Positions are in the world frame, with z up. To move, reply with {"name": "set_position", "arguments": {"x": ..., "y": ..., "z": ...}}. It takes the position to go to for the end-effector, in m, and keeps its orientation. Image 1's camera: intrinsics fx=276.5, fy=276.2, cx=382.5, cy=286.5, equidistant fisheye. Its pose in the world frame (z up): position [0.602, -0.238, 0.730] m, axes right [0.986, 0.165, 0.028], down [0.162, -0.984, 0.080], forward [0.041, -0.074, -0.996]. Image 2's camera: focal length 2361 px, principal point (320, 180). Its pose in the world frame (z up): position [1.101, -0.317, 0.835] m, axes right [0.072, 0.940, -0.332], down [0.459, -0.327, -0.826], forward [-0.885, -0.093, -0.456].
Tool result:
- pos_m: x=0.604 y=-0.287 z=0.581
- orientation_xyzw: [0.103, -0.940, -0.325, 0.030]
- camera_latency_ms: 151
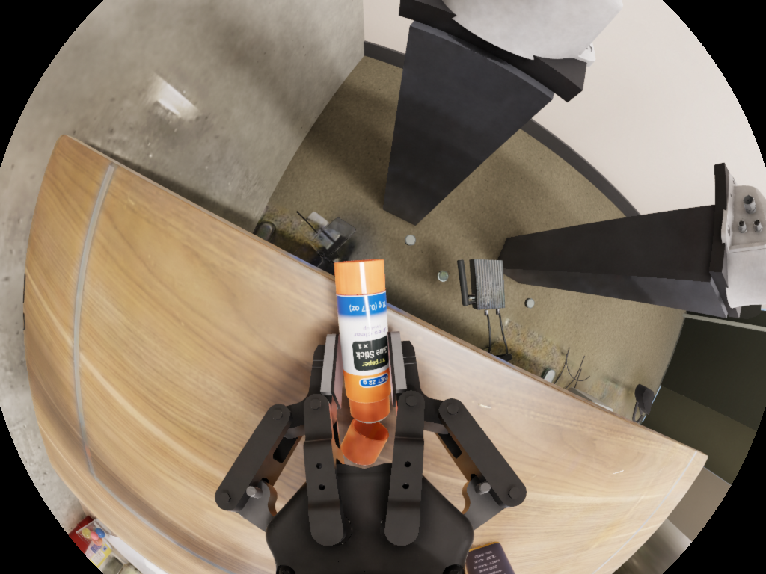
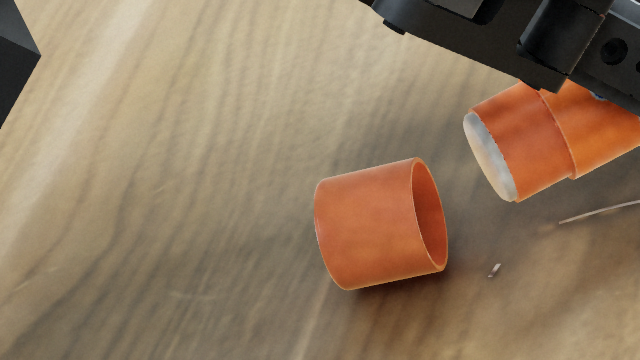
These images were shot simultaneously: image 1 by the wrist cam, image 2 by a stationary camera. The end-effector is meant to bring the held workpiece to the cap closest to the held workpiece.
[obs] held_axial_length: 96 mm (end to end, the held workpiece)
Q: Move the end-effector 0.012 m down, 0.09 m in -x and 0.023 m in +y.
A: {"name": "set_position", "arguments": {"x": 0.514, "y": -0.264, "z": 0.569}}
